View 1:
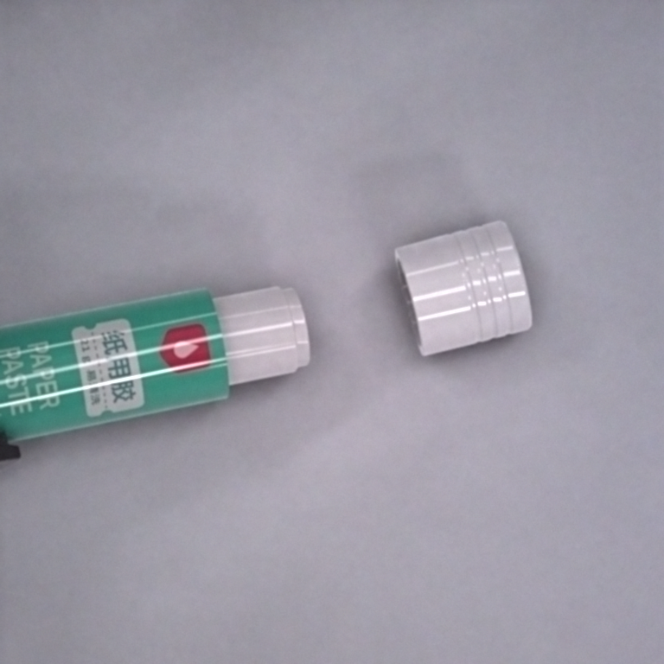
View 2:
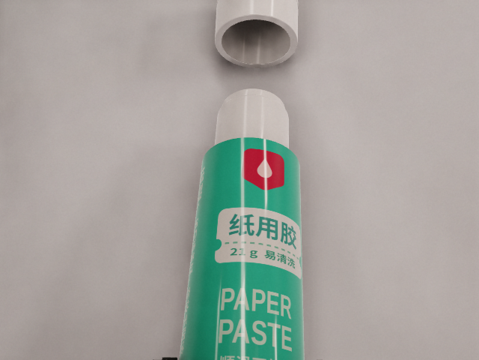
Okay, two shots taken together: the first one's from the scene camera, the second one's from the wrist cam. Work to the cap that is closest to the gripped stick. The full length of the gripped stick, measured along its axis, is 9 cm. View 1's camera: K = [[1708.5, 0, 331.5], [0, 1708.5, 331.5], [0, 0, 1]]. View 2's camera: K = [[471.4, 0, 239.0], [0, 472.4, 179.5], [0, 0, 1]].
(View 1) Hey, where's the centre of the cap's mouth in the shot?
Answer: (409, 302)
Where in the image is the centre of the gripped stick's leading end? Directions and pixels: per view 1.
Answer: (299, 326)
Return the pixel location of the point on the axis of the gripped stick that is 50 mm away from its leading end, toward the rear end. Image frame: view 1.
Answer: (78, 370)
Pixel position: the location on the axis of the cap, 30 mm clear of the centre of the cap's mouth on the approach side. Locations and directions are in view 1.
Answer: (280, 335)
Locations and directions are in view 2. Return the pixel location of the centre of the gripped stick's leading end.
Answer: (253, 110)
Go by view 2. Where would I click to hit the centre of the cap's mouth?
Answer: (256, 43)
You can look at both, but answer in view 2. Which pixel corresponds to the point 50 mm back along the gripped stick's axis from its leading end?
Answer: (245, 283)
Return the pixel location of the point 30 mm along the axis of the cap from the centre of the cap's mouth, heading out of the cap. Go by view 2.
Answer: (253, 131)
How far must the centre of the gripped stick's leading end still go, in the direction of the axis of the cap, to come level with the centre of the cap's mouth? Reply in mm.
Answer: 25.3 mm
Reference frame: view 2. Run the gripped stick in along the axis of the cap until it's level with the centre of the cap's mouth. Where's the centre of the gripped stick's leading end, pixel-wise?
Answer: (255, 36)
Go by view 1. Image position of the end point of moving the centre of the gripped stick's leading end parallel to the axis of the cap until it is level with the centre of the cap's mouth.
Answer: (408, 298)
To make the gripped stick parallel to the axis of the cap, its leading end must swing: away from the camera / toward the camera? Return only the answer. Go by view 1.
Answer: toward
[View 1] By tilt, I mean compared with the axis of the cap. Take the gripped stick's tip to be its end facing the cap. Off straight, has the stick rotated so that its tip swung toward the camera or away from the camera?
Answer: Away from the camera
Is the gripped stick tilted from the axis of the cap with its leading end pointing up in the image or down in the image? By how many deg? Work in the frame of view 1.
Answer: down, 3 degrees
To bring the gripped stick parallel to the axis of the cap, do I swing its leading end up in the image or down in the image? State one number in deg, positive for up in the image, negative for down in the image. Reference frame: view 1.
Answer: 3
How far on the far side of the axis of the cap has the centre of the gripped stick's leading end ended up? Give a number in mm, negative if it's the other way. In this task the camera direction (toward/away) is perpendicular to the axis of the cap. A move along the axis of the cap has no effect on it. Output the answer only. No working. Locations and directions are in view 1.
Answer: -3.1
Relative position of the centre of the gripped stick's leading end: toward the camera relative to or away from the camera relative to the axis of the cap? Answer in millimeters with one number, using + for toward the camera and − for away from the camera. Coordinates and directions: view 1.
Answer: 3.1
